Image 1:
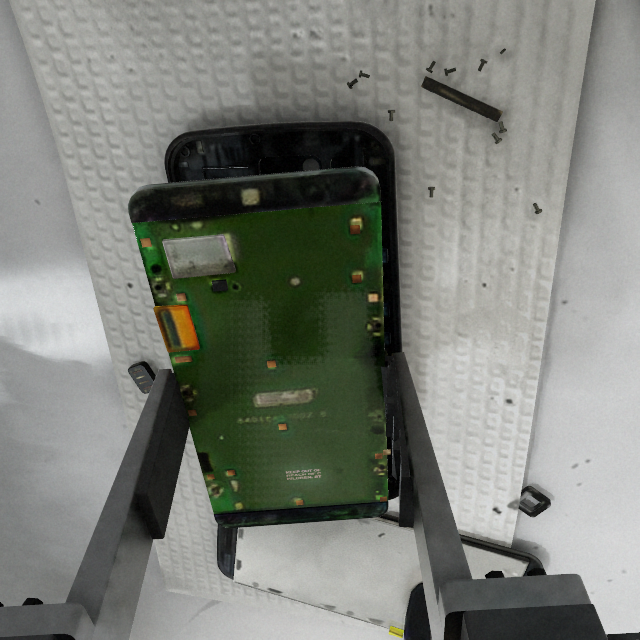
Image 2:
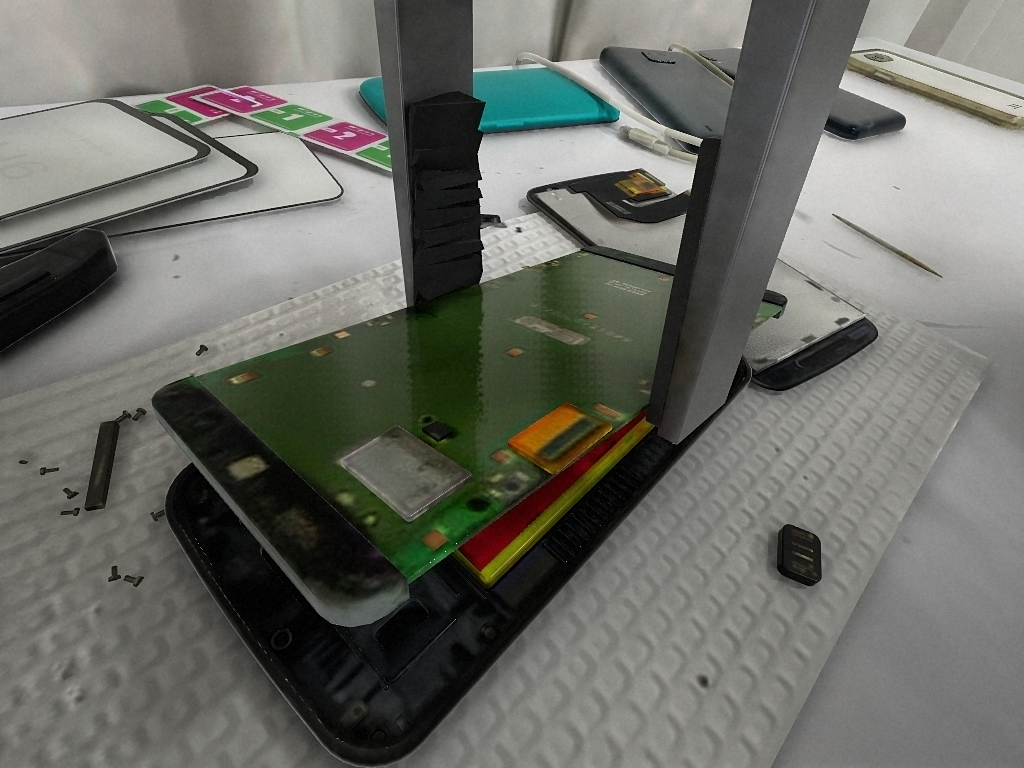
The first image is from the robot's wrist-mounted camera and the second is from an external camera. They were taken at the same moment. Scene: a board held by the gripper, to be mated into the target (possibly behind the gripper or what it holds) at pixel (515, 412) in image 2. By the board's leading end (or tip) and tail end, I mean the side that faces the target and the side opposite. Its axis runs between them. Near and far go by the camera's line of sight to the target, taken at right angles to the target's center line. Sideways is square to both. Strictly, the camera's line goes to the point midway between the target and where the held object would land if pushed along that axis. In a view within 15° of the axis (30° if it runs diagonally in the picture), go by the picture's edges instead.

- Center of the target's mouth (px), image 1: (296, 340)
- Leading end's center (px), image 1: (282, 378)
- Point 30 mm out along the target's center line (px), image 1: (269, 391)
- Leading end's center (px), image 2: (534, 350)
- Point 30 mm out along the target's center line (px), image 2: (534, 315)
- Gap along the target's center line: 18.7 mm
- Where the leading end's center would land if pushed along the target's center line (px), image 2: (522, 406)
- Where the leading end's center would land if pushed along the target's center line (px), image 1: (298, 347)
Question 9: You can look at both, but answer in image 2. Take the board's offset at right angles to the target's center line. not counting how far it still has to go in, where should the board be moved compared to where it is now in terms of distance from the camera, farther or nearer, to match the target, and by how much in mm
nearer, 2.5 mm
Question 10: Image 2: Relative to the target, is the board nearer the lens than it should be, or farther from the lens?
Farther
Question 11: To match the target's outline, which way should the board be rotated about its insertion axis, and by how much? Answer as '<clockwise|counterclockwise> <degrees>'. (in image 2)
counterclockwise 2
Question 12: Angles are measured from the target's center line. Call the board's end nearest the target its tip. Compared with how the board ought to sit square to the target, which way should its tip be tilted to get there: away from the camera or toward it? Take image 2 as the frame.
Away from the camera
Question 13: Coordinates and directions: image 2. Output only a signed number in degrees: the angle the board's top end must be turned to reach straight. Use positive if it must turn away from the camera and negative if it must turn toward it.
-14
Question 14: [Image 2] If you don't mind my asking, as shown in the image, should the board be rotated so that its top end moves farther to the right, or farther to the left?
Its top end should move 8° farther to the right.
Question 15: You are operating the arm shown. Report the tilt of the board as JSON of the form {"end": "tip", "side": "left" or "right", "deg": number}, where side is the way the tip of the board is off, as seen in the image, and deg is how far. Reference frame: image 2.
{"end": "tip", "side": "right", "deg": 8}
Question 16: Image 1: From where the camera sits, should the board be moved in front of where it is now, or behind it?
in front
